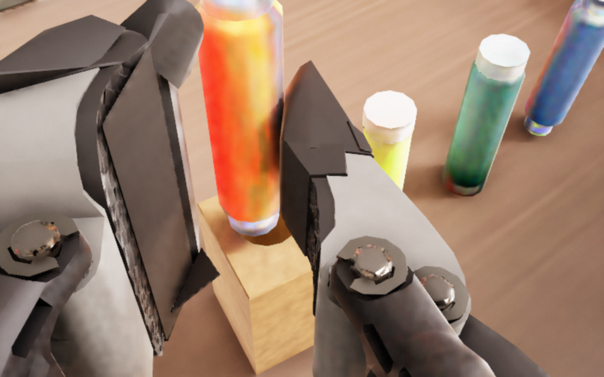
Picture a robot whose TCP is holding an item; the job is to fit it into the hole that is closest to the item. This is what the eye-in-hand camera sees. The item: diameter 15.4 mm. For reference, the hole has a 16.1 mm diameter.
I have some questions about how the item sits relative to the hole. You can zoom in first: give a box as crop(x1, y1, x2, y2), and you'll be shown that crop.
crop(70, 0, 410, 340)
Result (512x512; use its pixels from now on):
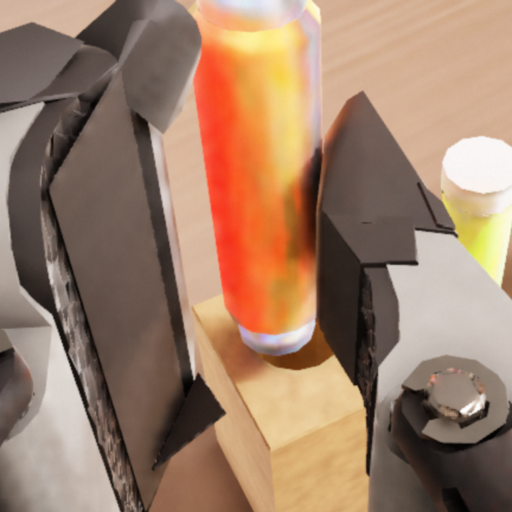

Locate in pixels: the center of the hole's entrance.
[296, 328]

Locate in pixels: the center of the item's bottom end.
[276, 325]

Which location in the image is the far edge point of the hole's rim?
[294, 289]

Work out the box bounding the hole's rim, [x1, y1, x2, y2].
[248, 290, 344, 370]

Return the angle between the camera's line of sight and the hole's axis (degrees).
34.0

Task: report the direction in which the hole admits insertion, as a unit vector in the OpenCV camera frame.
[-0.03, 0.60, 0.80]

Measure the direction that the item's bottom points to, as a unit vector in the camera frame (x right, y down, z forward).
[-0.01, 0.67, 0.74]

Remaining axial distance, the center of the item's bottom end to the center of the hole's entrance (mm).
5.7 mm

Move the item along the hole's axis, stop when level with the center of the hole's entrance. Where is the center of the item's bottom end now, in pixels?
[278, 345]

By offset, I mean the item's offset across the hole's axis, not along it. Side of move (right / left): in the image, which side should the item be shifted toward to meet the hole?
Right

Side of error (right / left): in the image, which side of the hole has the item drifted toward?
Left

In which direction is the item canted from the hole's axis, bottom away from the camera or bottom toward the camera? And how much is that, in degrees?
5.2° toward

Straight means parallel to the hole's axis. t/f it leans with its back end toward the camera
false

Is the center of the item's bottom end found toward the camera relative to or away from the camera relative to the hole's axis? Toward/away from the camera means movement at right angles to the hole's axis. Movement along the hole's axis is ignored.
toward

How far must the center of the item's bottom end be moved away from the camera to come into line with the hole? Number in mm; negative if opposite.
+3.1
